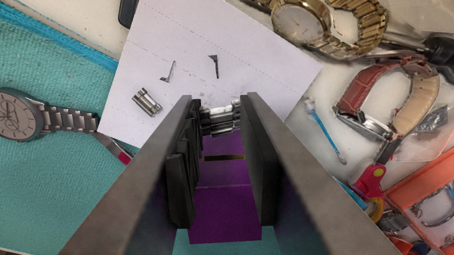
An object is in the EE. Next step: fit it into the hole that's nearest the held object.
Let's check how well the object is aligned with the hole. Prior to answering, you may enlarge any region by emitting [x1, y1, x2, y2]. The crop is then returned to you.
[150, 90, 260, 200]
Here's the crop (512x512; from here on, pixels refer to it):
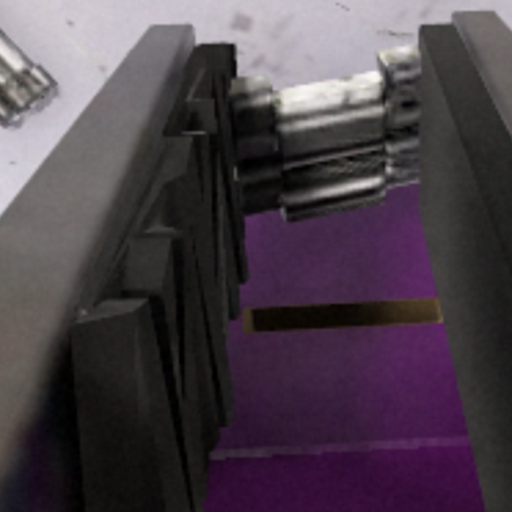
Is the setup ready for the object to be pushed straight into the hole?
No. Tilt the object's tail end 14 degrees away from the camera, pivoting on its leading end. Turn it 16 degrees clockwise, as seen from its tail end. Then push it straight in.
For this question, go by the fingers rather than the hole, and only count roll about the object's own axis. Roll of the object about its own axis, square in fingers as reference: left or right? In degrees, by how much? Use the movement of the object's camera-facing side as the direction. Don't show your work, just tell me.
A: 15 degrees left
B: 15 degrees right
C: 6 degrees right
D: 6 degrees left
B
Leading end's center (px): (333, 209)
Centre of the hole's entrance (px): (344, 315)
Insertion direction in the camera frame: [0.05, 0.91, 0.42]
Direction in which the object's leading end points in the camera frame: [0.02, 0.77, 0.63]
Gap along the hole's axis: 12 mm
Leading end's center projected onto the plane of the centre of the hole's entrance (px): (340, 316)
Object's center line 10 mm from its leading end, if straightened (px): (326, 110)
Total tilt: 14 degrees
